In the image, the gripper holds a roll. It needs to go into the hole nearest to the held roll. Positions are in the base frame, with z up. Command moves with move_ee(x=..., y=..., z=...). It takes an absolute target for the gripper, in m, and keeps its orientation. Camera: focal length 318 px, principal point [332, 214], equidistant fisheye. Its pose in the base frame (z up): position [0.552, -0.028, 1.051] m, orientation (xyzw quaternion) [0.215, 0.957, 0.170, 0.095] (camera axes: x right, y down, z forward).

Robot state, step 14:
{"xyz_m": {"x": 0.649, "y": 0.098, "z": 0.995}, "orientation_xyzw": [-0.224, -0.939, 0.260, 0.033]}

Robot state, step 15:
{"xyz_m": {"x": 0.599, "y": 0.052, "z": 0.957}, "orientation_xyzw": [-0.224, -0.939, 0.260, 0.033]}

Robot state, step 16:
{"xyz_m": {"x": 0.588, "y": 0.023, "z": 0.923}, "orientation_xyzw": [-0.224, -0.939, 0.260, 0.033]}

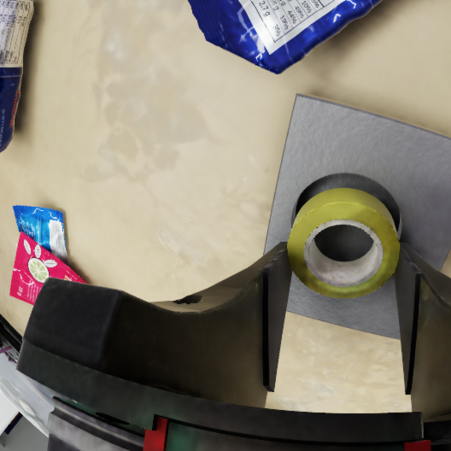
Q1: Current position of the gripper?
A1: {"x": 0.588, "y": 0.023, "z": 0.923}
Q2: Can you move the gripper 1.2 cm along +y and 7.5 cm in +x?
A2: move_ee(x=0.663, y=0.035, z=0.923)
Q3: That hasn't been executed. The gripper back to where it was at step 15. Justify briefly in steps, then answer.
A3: Now at {"x": 0.588, "y": 0.023, "z": 0.923}
Move by {"x": 0.011, "y": 0.029, "z": 0.034}
x: 0.588 + 0.011 = 0.599
y: 0.023 + 0.029 = 0.052
z: 0.923 + 0.034 = 0.957
=> move_ee(x=0.599, y=0.052, z=0.957)
